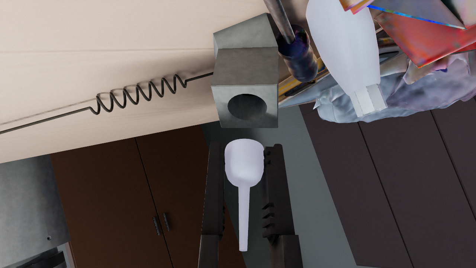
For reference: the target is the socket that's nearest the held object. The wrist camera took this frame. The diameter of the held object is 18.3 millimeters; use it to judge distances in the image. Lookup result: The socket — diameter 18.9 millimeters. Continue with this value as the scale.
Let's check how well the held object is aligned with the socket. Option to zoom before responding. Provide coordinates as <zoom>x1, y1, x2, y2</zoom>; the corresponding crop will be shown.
<zoom>120, 18, 370, 268</zoom>
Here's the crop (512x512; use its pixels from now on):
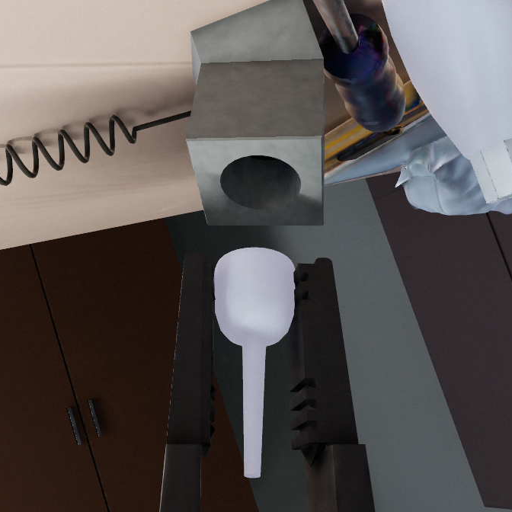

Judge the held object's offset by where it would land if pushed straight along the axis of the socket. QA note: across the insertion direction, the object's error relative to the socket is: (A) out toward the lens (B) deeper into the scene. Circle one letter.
B

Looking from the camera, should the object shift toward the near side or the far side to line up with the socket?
Near side

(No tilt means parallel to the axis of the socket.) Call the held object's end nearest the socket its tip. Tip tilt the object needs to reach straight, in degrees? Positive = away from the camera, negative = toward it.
+2°

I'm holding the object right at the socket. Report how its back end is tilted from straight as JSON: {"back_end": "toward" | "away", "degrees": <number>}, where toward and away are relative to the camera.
{"back_end": "away", "degrees": 2}

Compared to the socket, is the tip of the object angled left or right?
Left.

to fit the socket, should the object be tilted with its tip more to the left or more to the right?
right

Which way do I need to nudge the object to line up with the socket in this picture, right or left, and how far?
Left, 0.6 mm

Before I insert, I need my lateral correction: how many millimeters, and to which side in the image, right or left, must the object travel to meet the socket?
0.6 mm, left
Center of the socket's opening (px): [260, 183]
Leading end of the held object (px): [255, 268]
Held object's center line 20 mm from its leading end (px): [254, 350]
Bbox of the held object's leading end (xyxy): [215, 246, 295, 288]
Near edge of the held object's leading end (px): [257, 246]
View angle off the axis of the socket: 48°
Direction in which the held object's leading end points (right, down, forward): [0.02, -0.82, 0.57]
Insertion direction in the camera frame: [0.09, -0.80, 0.59]
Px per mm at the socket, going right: 4.3
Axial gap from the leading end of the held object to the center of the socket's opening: 18.4 mm
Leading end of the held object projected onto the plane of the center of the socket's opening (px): [260, 206]
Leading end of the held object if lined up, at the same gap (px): [254, 247]
